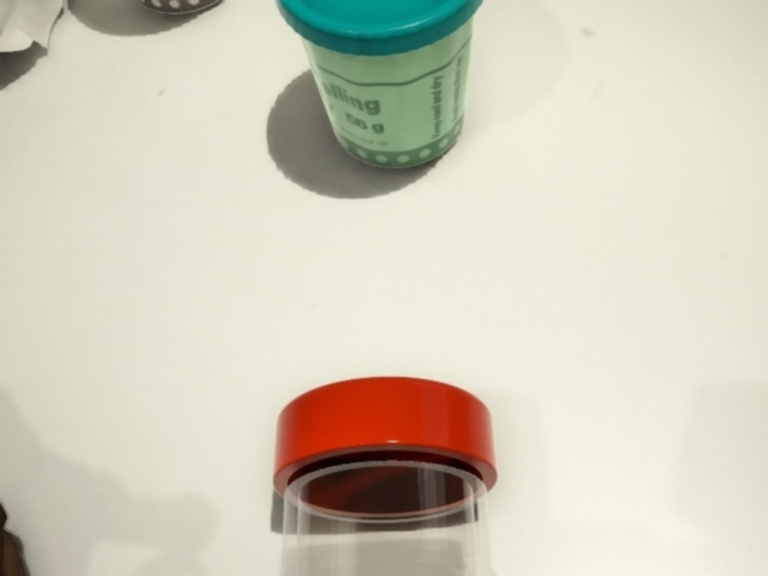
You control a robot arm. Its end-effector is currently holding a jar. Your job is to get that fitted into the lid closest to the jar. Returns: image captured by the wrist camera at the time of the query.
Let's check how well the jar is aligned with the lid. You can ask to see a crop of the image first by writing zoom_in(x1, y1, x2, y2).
zoom_in(250, 216, 610, 576)
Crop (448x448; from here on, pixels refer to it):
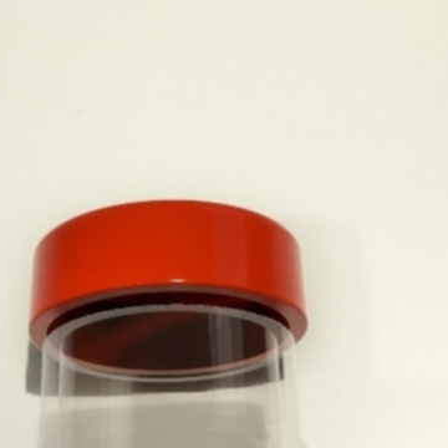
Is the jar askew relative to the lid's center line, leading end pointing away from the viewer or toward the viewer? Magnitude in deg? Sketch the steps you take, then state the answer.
Leading end at (168, 345)
10 mm back along its center line: (169, 412)
If it were straight, that would be at (169, 412)
The difference has a component of 0.1 px away from the viewer
At about 1.73 px/mm, that's 0.1 / 1.73 = 0.1 mm
Its tail end leans asin(0.1 / 10) = 1° that way, so its leading end points toward the viewer
=> toward, 1 degree
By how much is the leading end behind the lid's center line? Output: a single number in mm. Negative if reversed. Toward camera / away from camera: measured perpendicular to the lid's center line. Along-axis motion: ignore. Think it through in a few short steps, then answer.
Leading end at (168, 345), lid at (168, 333)
Gap along the axis ≈ 3.9 mm
Pushed straight in, it lands at (168, 321)
Its miss has a component of 12.2 px toward the viewer
Scale that way ≈ 2.05 px/mm
Offset = 12.2 / 2.05 = 6.0 mm
=> -6.0
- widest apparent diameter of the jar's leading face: 250 px
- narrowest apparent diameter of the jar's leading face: 76 px
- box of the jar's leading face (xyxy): [43, 304, 293, 379]
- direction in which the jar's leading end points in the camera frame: [-0.02, -0.87, 0.50]
